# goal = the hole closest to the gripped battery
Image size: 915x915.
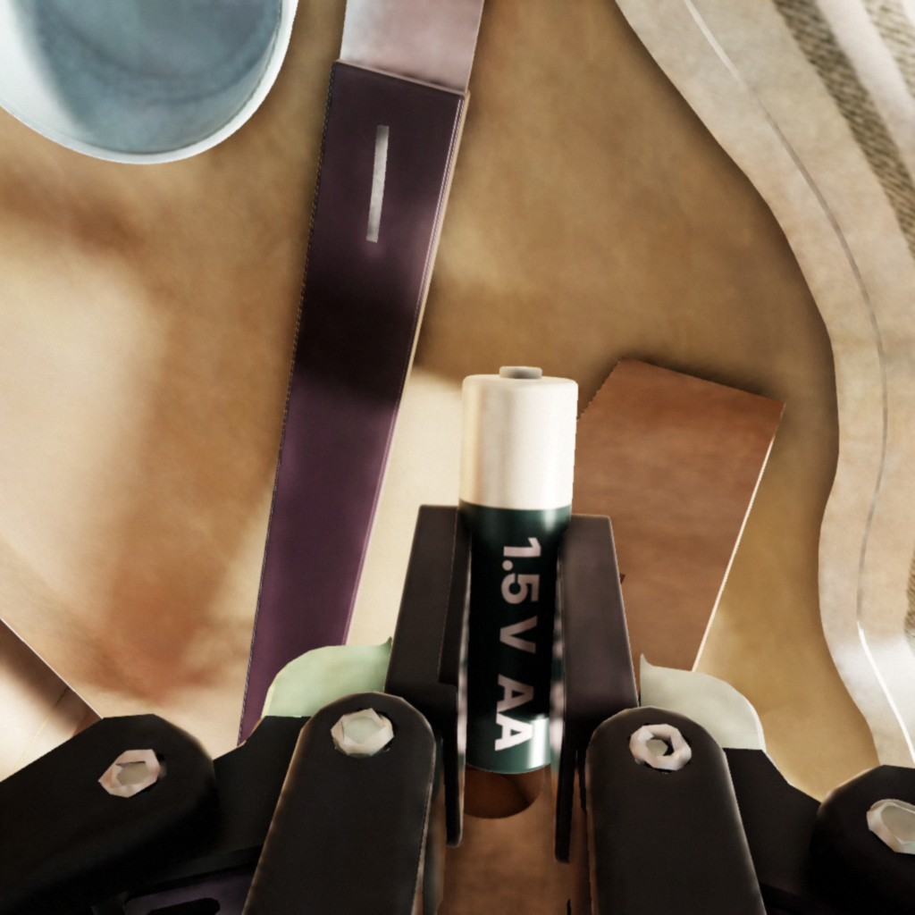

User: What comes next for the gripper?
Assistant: Swing the gripped battery's tail end 6.7 degrees right and 26.5 degrees towards the camera, pivoting on its leading end. Move the gripped battery 2 mm left. Then slide it straight in.

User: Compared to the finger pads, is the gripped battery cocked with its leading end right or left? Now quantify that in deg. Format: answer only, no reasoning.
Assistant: right, 0.1 degrees
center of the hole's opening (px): (487, 766)
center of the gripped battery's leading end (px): (503, 753)
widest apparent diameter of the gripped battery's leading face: 109 px
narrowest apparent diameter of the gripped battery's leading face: 49 px
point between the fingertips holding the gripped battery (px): (511, 571)
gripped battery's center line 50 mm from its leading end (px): (520, 370)
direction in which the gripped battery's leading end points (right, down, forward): [-0.04, 0.99, 0.14]
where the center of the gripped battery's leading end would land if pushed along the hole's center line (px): (500, 768)
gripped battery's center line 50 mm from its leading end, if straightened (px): (559, 439)
